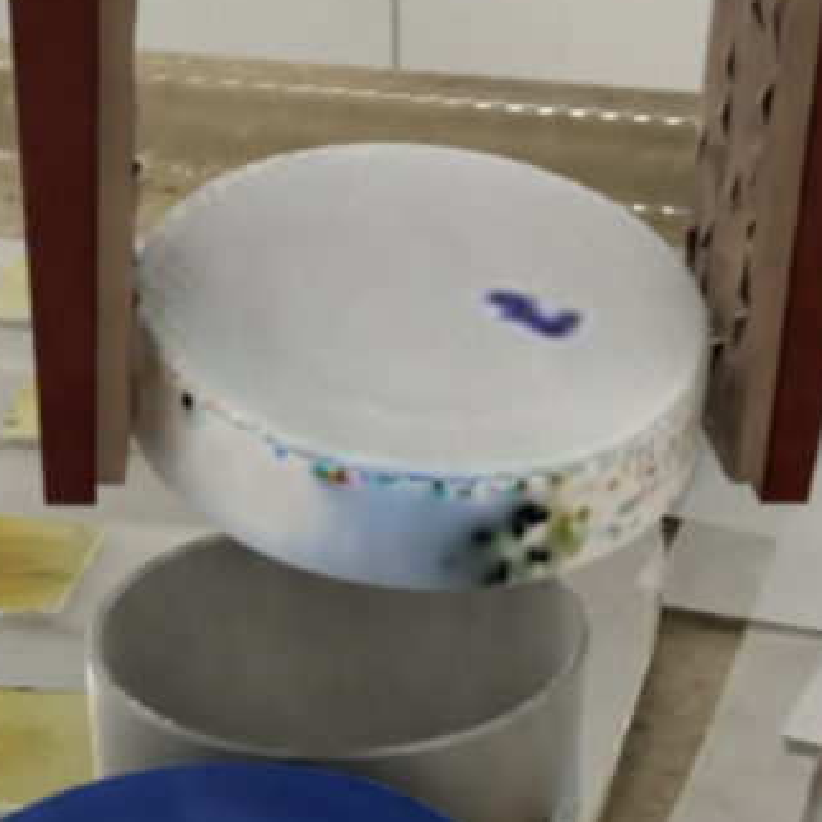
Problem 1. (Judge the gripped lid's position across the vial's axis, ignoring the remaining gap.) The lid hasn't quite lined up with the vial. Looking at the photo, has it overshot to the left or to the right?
It has overshot to the right.

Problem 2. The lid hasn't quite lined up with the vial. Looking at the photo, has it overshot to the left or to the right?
It has overshot to the right.

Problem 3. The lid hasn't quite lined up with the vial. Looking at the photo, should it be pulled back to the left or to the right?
It should be pulled back to the left.

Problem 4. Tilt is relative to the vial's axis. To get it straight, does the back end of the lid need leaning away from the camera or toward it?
Away from the camera

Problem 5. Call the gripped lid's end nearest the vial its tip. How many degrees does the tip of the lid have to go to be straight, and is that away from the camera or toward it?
13.3°, toward the camera

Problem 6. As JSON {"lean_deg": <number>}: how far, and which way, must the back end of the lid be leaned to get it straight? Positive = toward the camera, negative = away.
{"lean_deg": -13.3}

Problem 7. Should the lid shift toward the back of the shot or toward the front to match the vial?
Toward the front

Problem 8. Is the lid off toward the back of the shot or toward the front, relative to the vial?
Toward the back

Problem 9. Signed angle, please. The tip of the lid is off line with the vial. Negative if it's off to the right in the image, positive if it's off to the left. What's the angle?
5.2°

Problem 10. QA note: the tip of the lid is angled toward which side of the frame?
Left

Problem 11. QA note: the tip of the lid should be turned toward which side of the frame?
Right
